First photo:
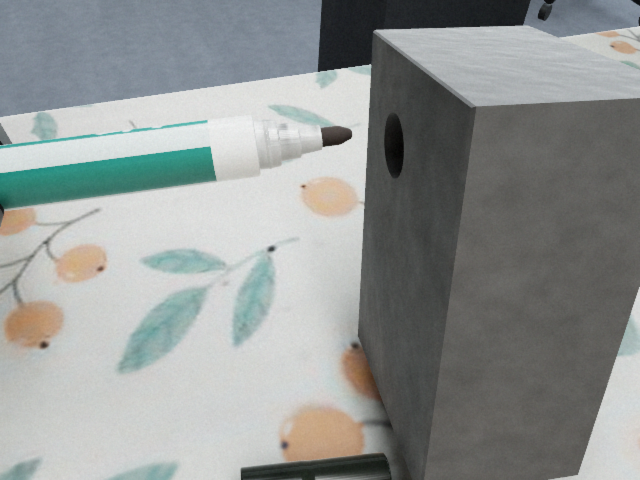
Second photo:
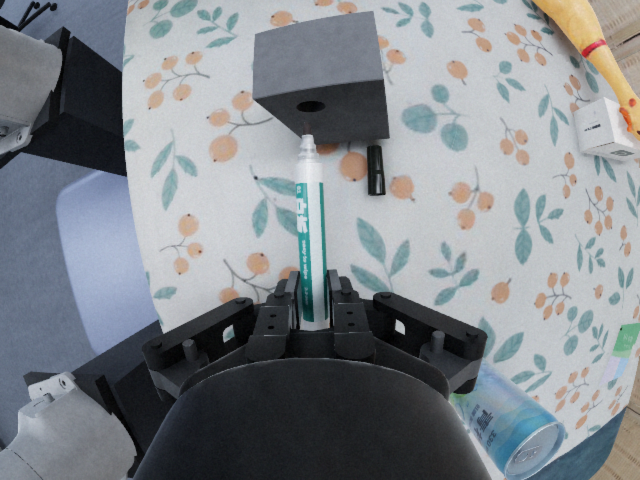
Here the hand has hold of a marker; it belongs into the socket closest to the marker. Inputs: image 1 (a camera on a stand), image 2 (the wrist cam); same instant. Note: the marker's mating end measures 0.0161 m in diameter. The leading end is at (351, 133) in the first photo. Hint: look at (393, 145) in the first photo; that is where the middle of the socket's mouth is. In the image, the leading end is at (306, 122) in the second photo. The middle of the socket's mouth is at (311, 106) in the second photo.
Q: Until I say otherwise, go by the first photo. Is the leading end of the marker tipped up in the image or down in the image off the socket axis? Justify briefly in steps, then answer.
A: Leading end at (351, 133)
50 mm back along its center line: (162, 157)
If it were straight, that would be at (159, 144)
The difference has a component of 13.7 px down in the image
At about 3.96 px/mm, that's 13.7 / 3.96 = 3.5 mm
Its rear end leans asin(3.5 / 50) = 4° that way, so its leading end points up in the image
=> Up

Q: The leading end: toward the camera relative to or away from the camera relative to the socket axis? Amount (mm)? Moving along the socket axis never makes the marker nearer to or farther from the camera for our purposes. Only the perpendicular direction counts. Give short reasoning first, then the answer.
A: The first photo: leading end at (351, 133), socket at (393, 145)
The second photo: leading end at (306, 122), socket at (311, 106)
Let g be the gap along the axis, d the offset away from the first photo's camera, and s the offset downward in the first photo
s ≈ -3.9 mm
In the first photo it looks 10.9 mm out along the axis: 0.96 g + 0.29 d = 10.9
In the second photo it looks -2.8 mm across the axis (right is positive): -0.8 d + 0.6 s = -2.8
Solving: g = 11.2 mm, d = 0.6 mm
=> Away, 0.6 mm

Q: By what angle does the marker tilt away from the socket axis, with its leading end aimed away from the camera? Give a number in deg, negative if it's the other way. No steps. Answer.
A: -3
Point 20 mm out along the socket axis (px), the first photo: (320, 150)
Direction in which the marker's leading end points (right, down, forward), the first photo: [0.98, -0.14, 0.10]
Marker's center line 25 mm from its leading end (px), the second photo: (308, 163)
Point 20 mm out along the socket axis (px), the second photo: (312, 137)
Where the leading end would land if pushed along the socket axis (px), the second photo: (306, 105)
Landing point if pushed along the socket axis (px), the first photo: (392, 131)

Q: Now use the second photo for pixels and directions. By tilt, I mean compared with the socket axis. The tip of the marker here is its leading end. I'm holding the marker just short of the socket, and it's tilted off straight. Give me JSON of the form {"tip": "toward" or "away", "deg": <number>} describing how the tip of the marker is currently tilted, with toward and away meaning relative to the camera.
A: {"tip": "toward", "deg": 5}

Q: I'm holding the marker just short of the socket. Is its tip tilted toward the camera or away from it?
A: Toward the camera.
